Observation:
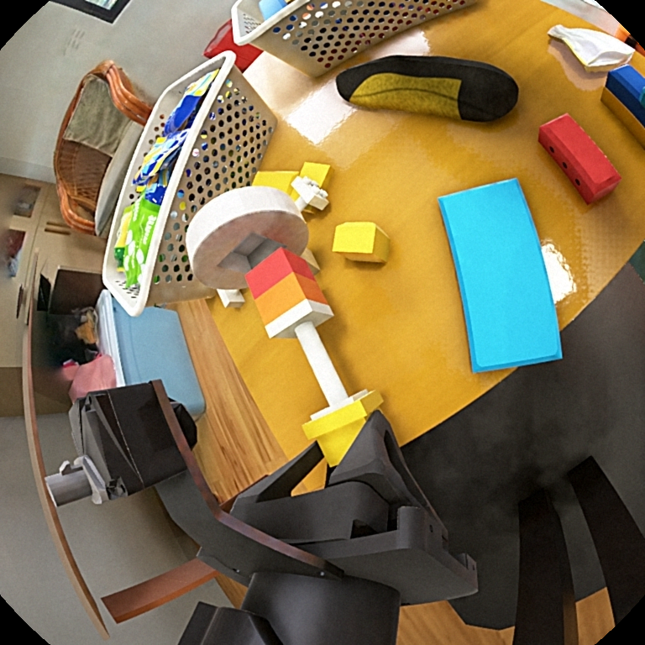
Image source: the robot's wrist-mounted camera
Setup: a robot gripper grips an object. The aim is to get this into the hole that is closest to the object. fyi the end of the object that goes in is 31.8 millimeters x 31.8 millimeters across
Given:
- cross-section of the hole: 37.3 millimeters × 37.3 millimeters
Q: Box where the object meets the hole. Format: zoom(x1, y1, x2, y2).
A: zoom(140, 180, 440, 480)
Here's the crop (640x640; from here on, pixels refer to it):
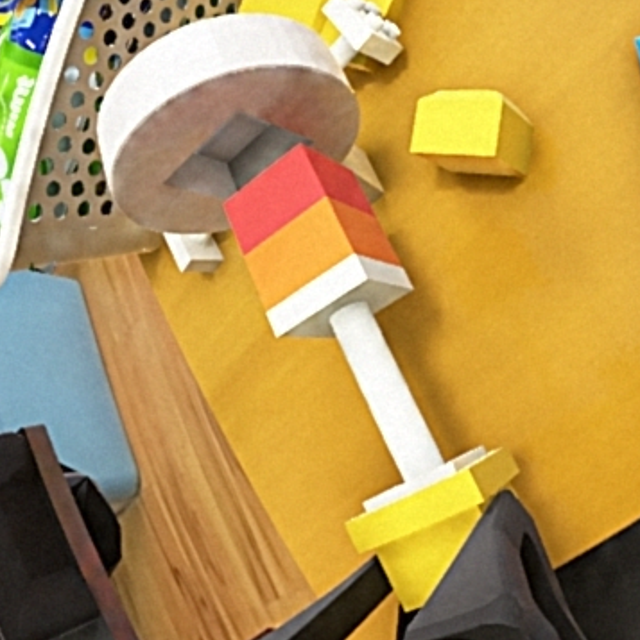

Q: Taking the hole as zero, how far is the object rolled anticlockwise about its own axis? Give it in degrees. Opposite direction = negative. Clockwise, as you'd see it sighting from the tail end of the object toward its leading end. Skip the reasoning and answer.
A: -5

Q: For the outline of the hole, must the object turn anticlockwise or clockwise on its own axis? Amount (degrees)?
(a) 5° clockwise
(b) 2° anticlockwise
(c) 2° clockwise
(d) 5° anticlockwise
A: d

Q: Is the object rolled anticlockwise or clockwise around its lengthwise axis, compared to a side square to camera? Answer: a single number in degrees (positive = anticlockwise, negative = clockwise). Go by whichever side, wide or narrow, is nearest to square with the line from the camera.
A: 24

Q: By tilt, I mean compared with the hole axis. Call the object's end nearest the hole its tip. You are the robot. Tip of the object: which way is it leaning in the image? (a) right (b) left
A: b

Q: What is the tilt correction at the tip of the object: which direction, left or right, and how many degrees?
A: Right, 2°

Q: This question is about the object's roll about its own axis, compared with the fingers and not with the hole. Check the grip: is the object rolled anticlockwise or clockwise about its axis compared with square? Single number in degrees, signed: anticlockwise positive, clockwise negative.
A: -3

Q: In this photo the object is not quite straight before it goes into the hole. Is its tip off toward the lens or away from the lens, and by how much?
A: Toward the lens, 2°

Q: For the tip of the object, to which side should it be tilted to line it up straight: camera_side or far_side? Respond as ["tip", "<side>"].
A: ["tip", "far_side"]

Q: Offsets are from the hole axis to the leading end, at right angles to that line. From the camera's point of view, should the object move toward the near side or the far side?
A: Toward the near side.

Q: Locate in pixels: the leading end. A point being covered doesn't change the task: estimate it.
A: [289, 186]

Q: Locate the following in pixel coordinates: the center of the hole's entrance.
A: [239, 161]

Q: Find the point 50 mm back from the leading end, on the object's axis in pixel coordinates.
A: [353, 323]

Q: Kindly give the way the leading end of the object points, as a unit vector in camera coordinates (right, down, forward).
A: [-0.43, -0.87, 0.26]

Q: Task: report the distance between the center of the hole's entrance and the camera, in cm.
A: 20.6 cm

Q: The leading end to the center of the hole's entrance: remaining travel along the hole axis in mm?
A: 15 mm

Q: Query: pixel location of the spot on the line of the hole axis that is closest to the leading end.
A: [253, 197]

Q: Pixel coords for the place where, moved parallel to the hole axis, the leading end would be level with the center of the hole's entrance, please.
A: [275, 151]

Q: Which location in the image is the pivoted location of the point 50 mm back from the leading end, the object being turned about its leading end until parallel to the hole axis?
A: [348, 324]
